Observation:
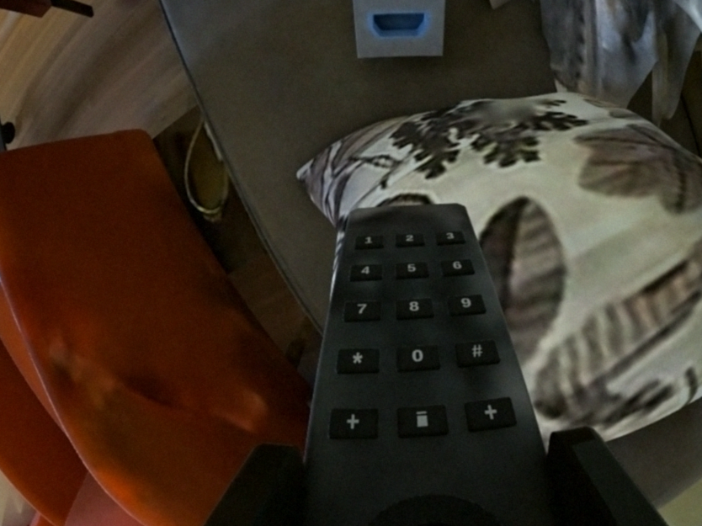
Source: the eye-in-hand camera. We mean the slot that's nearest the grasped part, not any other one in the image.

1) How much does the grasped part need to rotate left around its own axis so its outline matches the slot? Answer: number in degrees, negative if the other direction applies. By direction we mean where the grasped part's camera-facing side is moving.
-0.5
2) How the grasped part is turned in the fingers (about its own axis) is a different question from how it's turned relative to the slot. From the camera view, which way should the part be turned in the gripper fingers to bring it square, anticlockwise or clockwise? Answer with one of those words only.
anticlockwise
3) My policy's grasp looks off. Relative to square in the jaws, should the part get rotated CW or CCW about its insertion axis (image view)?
CCW
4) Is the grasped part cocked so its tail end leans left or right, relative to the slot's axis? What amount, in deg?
0.8° right
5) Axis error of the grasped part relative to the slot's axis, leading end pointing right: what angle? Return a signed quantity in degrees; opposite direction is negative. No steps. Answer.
-0.8
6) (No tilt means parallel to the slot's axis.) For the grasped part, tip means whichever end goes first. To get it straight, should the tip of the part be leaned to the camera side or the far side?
Lean it 19.3° to the camera side.
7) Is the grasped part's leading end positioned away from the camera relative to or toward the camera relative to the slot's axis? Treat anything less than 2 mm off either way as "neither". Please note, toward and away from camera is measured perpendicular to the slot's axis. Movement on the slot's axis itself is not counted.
Away
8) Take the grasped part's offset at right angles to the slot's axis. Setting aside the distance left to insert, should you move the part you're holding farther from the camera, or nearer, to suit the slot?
Nearer
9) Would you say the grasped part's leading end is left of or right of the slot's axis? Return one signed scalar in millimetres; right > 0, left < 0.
0
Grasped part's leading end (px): (408, 228)
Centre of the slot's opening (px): (399, 24)
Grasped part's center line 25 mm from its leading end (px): (411, 267)
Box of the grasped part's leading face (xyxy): [351, 203, 463, 250]
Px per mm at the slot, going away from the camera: 1.1
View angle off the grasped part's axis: 30.8°
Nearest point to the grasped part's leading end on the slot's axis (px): (408, 217)
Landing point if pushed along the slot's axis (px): (398, 31)
